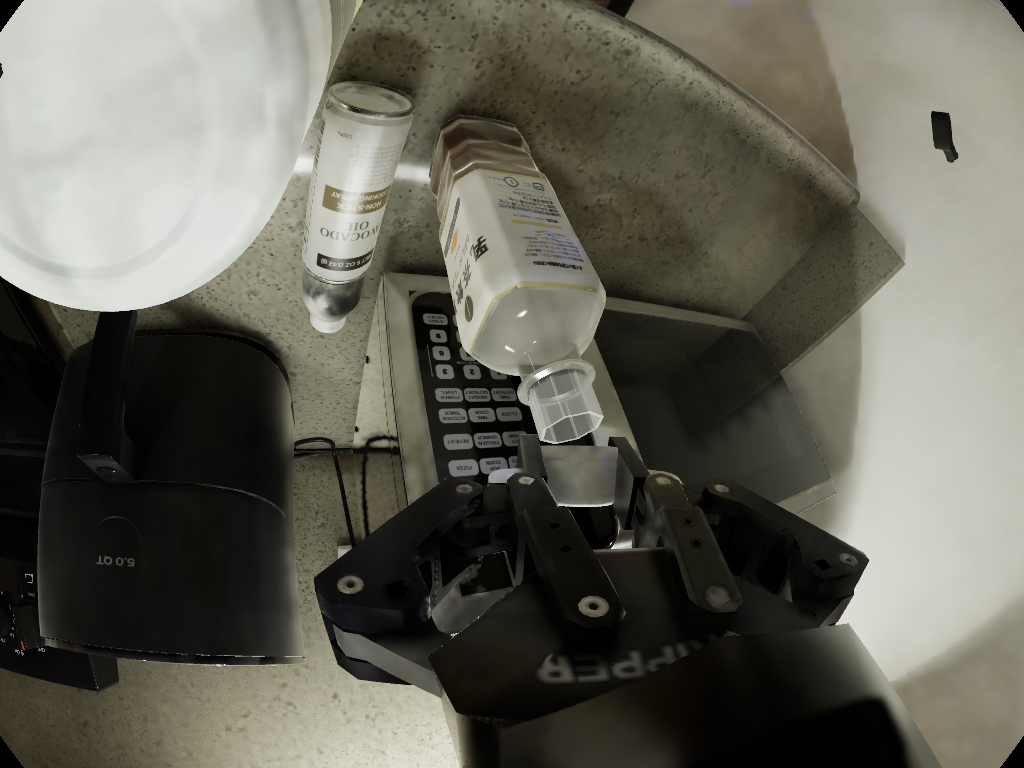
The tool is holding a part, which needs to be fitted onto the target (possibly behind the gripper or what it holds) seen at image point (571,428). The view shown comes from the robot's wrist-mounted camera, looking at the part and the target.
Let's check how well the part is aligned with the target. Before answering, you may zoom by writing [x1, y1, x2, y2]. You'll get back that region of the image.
[500, 370, 670, 540]
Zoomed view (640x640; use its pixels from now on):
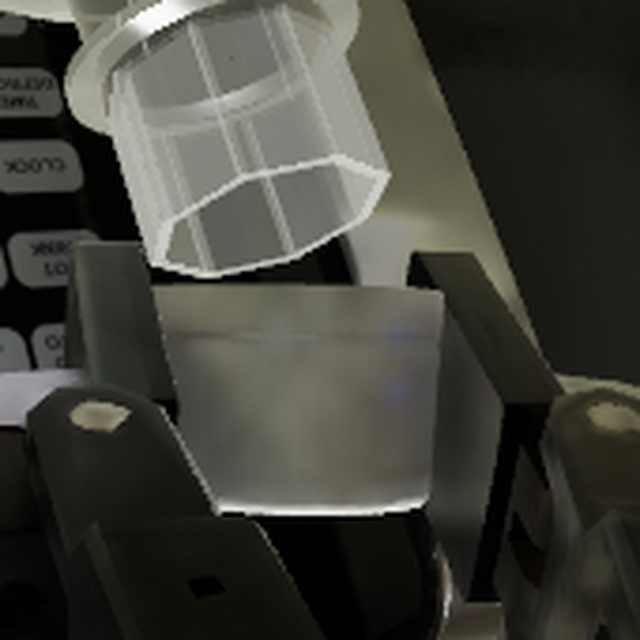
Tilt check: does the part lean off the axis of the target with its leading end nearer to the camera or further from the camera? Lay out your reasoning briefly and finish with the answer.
If it were straight, the part would be seen about 71° from end-on
It's seen about 88° from end-on
Its back end leans 88 - 71 = 17° further from the camera, so its leading end points nearer to the camera
Final answer: Nearer
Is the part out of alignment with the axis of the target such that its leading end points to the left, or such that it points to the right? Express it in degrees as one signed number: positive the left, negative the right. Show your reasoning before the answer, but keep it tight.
Leading end at (288, 290)
20 mm back along its center line: (282, 486)
If it were straight, that would be at (348, 473)
The difference has a component of 67.9 px to the left
At about 10.11 px/mm, that's 67.9 / 10.11 = 6.7 mm
Its back end leans asin(6.7 / 20) = 20° that way, so its leading end points to the right
Final answer: -20
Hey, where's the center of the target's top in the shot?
(270, 221)
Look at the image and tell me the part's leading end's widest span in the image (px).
312
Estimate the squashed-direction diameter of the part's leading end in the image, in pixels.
13
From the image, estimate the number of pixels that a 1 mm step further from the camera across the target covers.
3.5
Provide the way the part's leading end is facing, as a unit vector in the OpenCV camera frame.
[0.04, -0.98, 0.18]
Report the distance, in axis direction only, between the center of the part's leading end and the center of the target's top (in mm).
7.6
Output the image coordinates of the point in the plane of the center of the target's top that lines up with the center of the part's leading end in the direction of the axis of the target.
(267, 224)
